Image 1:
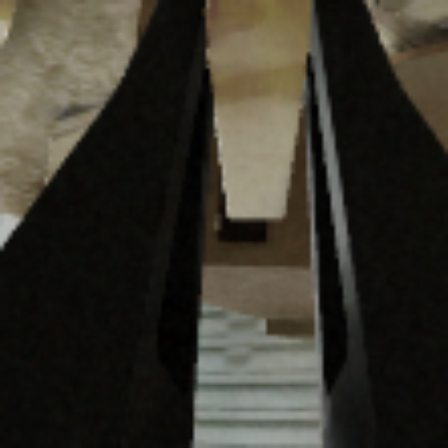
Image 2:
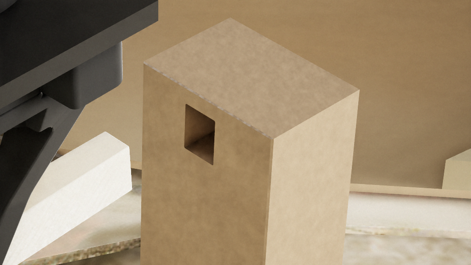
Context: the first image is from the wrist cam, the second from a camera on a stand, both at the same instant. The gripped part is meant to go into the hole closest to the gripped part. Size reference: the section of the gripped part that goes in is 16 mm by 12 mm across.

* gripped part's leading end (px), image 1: x=255, y=183
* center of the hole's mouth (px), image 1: x=244, y=208
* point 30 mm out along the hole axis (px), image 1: x=246, y=162
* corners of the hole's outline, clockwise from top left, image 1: x=218, y=174, x=271, y=176, x=270, y=243, x=215, y=241
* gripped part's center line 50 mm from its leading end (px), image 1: x=260, y=61
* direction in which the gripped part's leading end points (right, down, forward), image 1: [-0.07, 0.51, 0.86]
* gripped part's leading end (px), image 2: x=119, y=159
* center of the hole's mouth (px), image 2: x=199, y=134
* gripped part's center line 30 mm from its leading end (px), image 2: x=43, y=205
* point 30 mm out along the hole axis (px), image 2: x=127, y=174
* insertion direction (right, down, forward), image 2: [0.70, -0.39, 0.60]
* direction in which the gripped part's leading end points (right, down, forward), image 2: [0.69, -0.43, 0.59]
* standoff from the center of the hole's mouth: 31.3 mm
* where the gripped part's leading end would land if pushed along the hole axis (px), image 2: x=195, y=118
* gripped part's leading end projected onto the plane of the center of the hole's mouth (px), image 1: x=251, y=228
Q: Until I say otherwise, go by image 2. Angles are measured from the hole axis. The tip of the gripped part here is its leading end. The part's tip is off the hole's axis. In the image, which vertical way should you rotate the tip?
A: Down
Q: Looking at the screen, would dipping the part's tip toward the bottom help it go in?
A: Yes
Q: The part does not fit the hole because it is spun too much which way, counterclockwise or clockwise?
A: counterclockwise
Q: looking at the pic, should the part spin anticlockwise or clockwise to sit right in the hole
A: clockwise
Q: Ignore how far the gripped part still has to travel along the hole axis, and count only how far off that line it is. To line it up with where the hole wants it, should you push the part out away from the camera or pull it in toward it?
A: Push out
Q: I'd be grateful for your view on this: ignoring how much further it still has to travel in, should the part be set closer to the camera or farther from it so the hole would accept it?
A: farther
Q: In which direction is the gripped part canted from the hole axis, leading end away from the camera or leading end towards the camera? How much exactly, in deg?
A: towards, 0.8 deg
